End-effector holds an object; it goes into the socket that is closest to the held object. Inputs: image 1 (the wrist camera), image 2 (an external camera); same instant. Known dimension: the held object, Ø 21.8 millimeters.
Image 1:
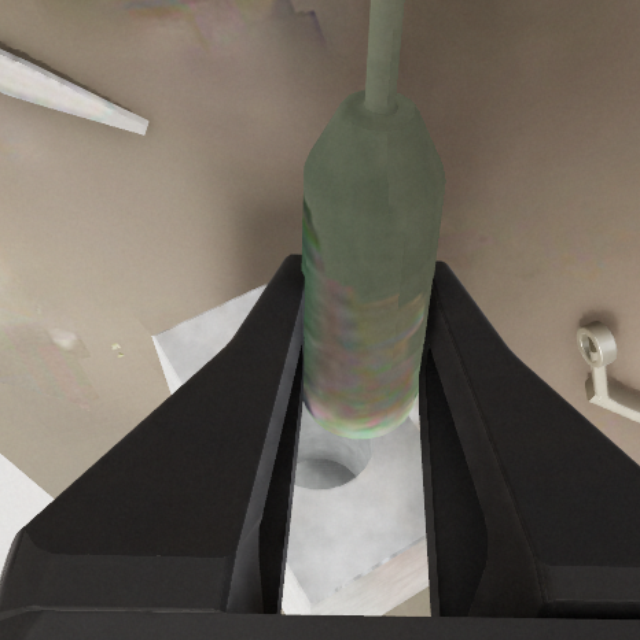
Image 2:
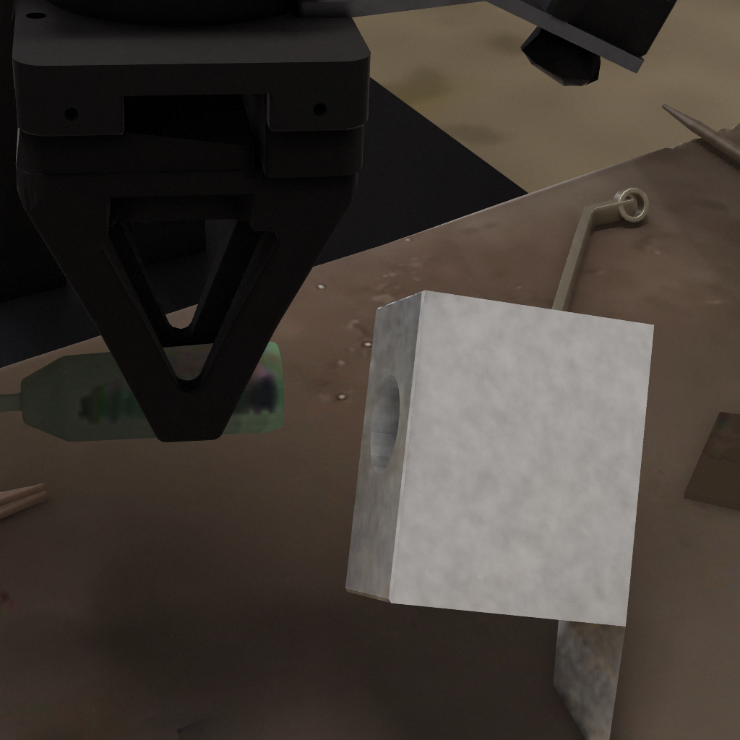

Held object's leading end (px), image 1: (358, 397)
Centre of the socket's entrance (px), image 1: (319, 437)
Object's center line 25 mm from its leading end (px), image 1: (365, 299)
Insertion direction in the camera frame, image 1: [-0.08, 0.46, 0.88]
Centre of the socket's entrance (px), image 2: (384, 424)
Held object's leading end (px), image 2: (279, 385)
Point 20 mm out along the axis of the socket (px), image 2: (302, 413)
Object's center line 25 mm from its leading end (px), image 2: (172, 392)
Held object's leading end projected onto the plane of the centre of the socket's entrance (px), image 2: (382, 398)
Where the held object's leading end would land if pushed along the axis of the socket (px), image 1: (352, 451)
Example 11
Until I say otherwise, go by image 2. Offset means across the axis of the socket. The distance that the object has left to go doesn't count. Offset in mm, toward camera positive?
-4.9 mm
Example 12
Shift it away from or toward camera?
Toward
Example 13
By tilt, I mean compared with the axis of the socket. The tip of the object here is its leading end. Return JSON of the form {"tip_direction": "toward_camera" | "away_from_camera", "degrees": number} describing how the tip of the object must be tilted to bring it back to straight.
{"tip_direction": "away_from_camera", "degrees": 6}
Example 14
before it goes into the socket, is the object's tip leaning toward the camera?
yes
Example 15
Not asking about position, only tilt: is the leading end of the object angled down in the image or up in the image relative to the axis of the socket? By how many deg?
11° up
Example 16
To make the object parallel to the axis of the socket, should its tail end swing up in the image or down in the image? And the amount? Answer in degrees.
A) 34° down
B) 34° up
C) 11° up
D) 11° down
C
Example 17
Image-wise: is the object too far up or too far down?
Too far up
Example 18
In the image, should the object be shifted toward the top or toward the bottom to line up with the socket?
Toward the bottom
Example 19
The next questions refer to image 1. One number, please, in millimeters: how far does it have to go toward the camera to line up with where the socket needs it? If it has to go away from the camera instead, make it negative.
-2.7 mm
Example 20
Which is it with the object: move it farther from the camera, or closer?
Move it farther from the camera, 2.7 mm.
